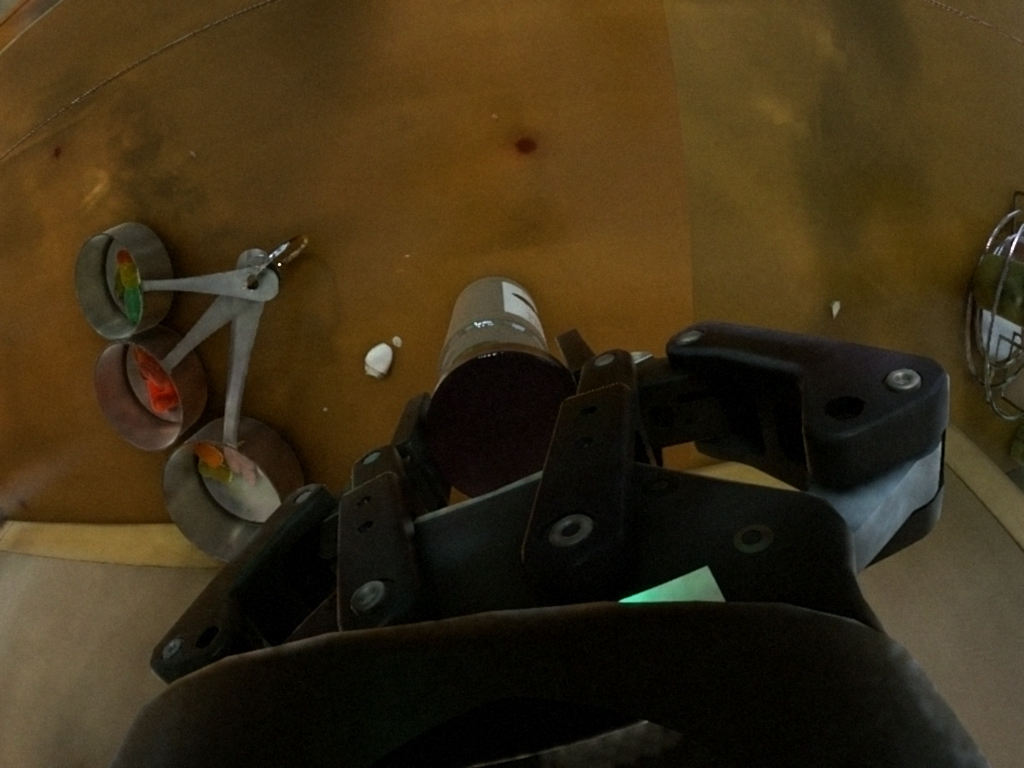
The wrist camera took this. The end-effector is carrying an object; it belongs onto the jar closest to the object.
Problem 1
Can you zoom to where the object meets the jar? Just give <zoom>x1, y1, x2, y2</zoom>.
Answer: <zoom>380, 240, 680, 540</zoom>
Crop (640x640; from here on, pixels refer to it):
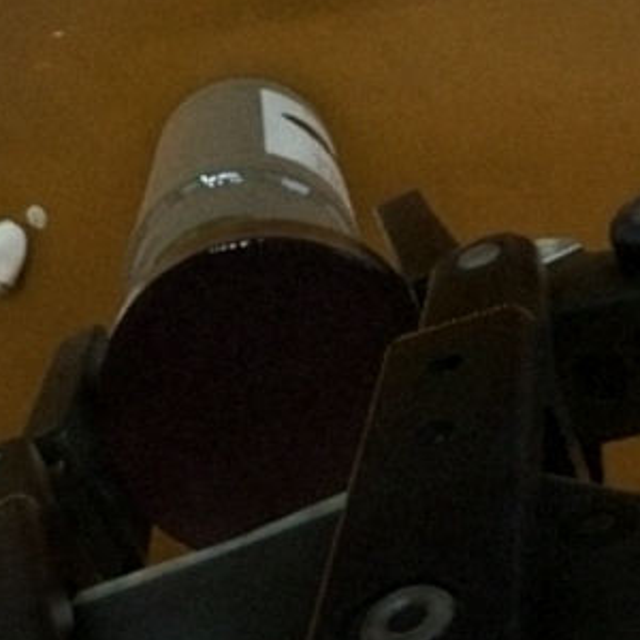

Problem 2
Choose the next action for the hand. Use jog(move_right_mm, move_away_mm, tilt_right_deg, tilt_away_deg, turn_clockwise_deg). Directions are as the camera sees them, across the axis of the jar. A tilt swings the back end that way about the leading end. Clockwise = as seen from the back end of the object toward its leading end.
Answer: jog(-3.6, 4.0, 1, 9, 0)
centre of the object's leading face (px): (273, 381)
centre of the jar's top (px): (245, 314)
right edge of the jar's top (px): (366, 311)
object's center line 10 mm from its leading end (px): (272, 408)
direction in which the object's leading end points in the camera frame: [-0.01, -0.27, 0.96]
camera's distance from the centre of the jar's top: 16.7 cm
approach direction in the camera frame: [-0.03, -0.41, 0.91]
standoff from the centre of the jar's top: 30 mm
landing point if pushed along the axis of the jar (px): (267, 291)
